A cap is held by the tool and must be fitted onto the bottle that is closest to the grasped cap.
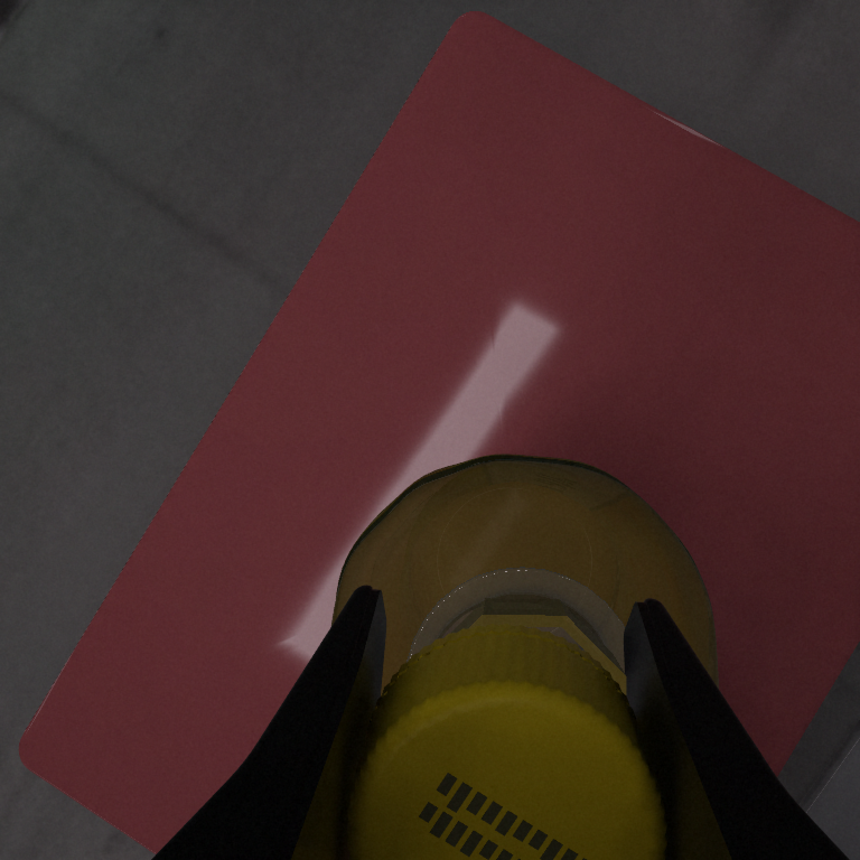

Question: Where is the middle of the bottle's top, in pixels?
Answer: [524, 716]
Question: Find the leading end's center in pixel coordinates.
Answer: [502, 757]
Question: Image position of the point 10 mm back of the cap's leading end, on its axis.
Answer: [504, 797]
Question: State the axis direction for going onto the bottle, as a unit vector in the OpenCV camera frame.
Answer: [0.08, 0.05, 1.00]
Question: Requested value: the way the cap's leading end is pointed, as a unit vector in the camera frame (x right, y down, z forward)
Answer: [0.06, -0.10, 0.99]
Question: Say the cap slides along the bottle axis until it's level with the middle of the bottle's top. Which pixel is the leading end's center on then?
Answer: [503, 742]
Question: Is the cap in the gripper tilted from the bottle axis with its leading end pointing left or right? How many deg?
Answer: 1° left
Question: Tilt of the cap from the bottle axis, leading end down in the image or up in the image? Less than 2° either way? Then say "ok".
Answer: Up
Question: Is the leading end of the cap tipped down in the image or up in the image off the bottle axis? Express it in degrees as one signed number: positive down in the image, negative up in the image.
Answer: -8
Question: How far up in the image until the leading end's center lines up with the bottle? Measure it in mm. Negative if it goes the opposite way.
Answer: 3.2
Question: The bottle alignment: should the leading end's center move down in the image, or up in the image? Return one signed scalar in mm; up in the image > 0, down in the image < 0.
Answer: 3.2
